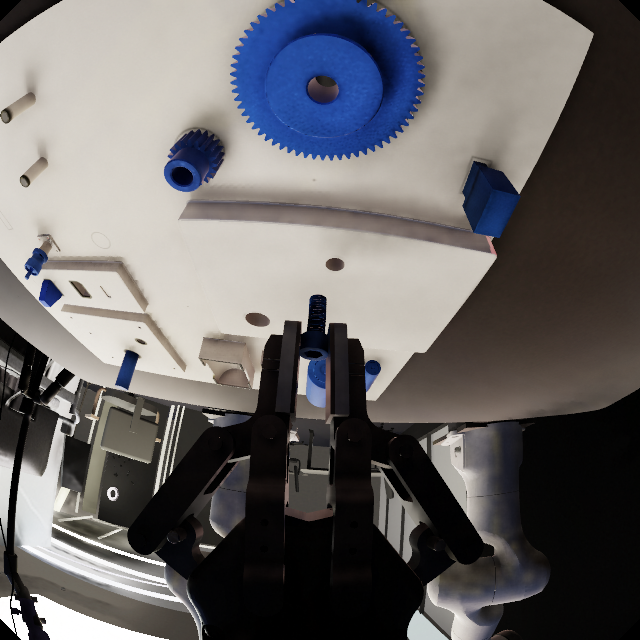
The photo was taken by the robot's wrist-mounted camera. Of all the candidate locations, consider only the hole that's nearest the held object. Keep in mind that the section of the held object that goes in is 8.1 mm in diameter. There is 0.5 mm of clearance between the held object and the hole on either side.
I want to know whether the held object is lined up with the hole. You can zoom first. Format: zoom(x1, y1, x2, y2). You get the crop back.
zoom(270, 220, 430, 380)
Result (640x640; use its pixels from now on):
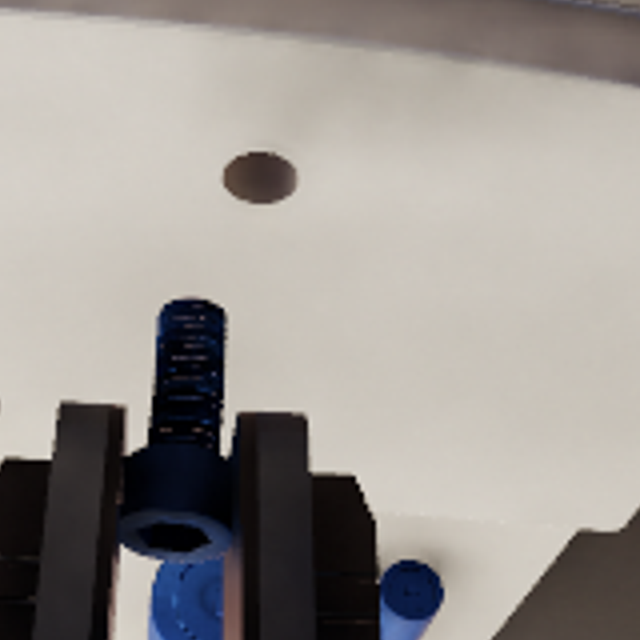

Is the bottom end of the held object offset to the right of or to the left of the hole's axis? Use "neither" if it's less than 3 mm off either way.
Left

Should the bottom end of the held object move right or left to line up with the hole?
Right

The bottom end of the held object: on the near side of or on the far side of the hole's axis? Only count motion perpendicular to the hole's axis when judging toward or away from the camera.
Far side

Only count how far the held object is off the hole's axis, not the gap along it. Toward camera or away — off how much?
4 mm away from the camera.

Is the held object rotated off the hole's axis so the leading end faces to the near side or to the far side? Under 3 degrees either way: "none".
none

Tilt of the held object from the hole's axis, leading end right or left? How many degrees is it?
1 degree left
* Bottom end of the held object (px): [192, 314]
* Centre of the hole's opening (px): [260, 179]
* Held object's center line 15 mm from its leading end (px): [183, 428]
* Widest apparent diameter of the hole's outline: 75 px
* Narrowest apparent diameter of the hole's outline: 51 px
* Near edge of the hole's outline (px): [263, 152]
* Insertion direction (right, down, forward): [0.08, -0.85, 0.53]

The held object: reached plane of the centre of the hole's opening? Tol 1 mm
No
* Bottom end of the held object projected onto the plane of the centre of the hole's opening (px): [204, 198]
